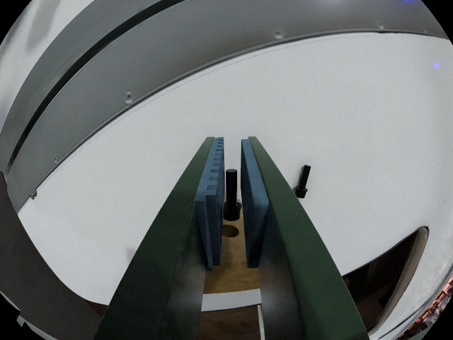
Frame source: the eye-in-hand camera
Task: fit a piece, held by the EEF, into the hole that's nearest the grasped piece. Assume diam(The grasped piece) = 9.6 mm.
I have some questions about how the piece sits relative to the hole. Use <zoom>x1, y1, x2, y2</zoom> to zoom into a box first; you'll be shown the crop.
<zoom>180, 160, 300, 280</zoom>
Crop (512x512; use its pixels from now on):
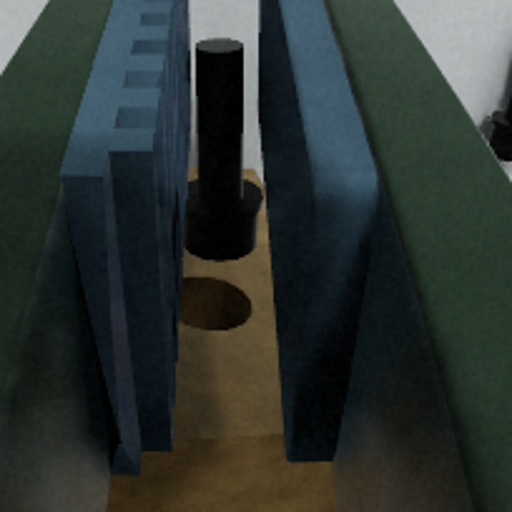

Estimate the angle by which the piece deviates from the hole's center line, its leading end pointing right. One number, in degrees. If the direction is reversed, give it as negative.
9

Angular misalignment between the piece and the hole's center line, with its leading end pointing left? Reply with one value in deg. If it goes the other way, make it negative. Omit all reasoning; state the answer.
-9

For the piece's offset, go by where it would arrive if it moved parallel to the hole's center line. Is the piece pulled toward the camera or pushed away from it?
pulled

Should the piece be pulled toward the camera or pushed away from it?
pushed

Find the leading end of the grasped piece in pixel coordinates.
(220, 241)

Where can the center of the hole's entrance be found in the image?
(207, 302)

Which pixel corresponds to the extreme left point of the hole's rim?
(161, 293)

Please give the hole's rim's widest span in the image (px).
91

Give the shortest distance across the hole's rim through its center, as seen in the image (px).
53

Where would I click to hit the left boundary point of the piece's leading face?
(183, 239)

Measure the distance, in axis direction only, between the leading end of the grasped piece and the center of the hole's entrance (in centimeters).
1.04

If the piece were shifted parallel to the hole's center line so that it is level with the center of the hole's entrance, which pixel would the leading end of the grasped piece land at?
(206, 314)

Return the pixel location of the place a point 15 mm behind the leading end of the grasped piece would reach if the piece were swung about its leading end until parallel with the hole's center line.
(242, 120)

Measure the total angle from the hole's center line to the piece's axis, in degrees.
9
